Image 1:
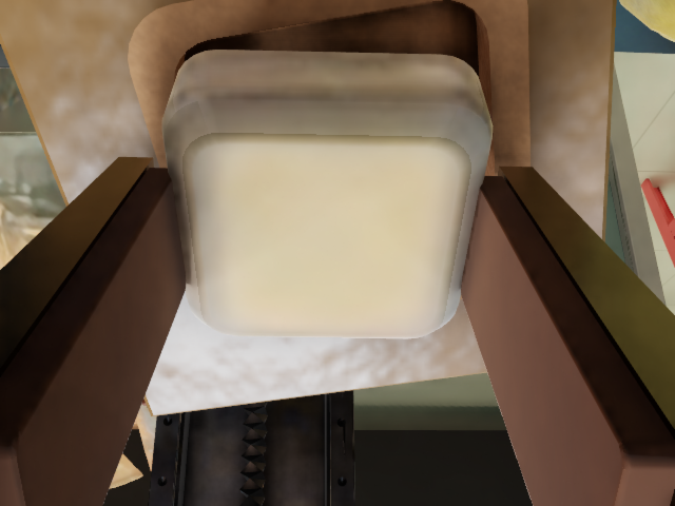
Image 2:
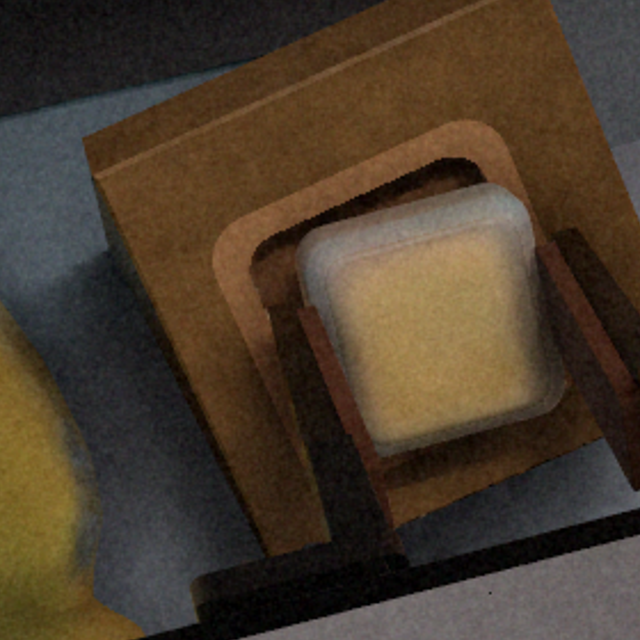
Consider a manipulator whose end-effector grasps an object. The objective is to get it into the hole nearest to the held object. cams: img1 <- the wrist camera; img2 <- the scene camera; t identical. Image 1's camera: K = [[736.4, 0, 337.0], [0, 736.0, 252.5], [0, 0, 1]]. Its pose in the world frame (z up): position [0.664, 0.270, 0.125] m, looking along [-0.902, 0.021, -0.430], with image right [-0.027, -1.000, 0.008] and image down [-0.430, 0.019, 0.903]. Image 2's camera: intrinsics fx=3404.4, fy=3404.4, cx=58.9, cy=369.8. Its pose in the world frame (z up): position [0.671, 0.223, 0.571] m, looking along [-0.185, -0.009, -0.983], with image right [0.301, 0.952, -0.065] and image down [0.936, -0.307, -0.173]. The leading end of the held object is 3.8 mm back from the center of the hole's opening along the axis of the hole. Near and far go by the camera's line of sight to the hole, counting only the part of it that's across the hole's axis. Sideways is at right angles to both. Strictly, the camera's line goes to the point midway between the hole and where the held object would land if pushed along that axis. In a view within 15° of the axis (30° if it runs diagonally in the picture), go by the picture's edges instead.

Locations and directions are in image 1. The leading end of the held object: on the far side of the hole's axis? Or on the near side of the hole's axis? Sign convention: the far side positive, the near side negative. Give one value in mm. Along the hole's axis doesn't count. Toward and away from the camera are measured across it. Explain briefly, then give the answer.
Image 1: leading end at (326, 177), hole at (346, 168)
Image 2: leading end at (424, 314), hole at (402, 306)
Let g be the gap along the axis, d the offset away from image 1's camera, and s the offset to the right in image 1
s ≈ -2.6 mm
In image 1 it looks 0.9 mm out along the axis: 0.44 g + 0.9 d + 0.03 s = 0.9
In image 2 it looks 2.5 mm out along the axis: 0.38 g - 0.91 d - 0.14 s = 2.5
Solving: g = 3.8 mm, d = -0.8 mm
Answer: -0.8
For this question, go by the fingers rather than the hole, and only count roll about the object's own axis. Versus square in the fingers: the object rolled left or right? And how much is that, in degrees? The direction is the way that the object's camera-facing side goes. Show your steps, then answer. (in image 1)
Across its leading end, its midline runs from (187, 173) to (464, 180)
Square in the fingers, that would run from (187, 174) to (464, 180)
So it's rolled about 0°
Answer: 0°
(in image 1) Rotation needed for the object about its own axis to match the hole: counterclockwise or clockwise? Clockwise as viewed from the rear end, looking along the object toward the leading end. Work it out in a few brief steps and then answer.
Across its leading end, its midline runs from (187, 173) to (464, 180)
Matched to the hole, that would run from (192, 194) to (465, 159)
So it's rolled about 11° clockwise
Answer: counterclockwise
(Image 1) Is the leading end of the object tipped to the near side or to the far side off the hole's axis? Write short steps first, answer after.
If it were straight, the object would be seen about 27° from end-on
It's seen about 36° from end-on
Its rear end leans 36 - 27 = 9° to the far side, so its leading end points to the near side
Answer: near side
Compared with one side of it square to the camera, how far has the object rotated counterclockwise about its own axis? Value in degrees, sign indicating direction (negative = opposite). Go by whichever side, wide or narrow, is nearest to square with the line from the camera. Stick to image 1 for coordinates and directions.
0
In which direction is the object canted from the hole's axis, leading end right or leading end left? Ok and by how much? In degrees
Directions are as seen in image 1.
right, 2°
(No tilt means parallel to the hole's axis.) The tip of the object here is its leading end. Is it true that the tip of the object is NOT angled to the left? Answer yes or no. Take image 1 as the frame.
yes
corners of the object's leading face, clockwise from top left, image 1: (170, 42), (487, 51), (446, 281), (200, 275)
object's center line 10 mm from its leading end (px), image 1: (325, 229)
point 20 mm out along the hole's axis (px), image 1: (352, 252)
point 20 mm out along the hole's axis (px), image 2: (426, 354)
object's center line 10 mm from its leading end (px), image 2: (435, 327)
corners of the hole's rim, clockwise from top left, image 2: (237, 249), (471, 144), (563, 362), (334, 463)
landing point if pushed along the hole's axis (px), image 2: (420, 305)
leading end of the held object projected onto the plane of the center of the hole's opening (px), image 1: (325, 163)
